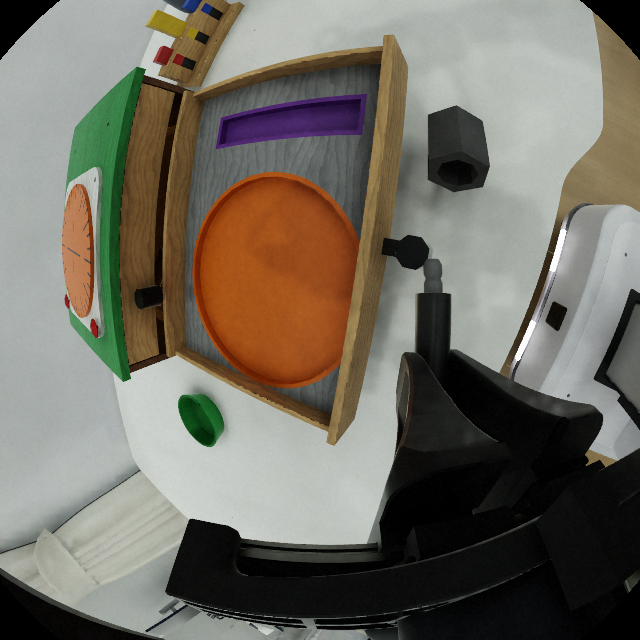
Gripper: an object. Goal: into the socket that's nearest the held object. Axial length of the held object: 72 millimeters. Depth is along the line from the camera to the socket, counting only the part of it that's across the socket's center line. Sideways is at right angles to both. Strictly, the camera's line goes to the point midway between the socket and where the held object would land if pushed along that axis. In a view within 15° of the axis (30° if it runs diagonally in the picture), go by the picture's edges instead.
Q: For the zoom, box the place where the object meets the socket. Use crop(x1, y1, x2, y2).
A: crop(320, 50, 630, 360)
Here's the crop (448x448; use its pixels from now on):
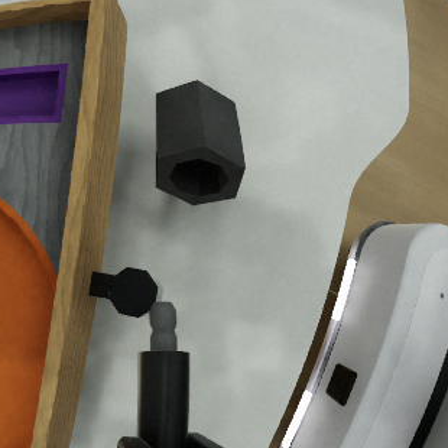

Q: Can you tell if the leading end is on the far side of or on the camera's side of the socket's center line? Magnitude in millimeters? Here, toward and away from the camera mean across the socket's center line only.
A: 3.7 mm to the far side

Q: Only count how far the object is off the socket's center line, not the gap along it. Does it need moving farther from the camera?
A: No.

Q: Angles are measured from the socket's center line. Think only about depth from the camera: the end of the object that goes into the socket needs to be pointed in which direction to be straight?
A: Away from the camera

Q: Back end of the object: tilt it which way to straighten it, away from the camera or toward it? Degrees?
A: Toward the camera, 13°

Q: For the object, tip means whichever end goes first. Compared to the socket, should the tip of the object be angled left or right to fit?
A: Right.

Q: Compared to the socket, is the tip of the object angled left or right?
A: Left.

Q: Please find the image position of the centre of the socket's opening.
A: [199, 178]

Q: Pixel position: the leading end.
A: [162, 302]

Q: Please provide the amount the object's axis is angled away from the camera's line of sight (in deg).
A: 81

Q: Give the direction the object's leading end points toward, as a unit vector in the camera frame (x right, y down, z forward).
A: [0.00, -1.00, -0.05]

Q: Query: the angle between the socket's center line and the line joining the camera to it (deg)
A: 51

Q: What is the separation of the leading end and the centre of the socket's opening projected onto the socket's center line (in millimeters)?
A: 42.5

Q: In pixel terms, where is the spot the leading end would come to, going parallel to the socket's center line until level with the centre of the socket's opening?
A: [167, 183]

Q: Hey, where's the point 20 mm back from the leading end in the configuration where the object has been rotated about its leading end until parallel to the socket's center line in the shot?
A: [156, 370]
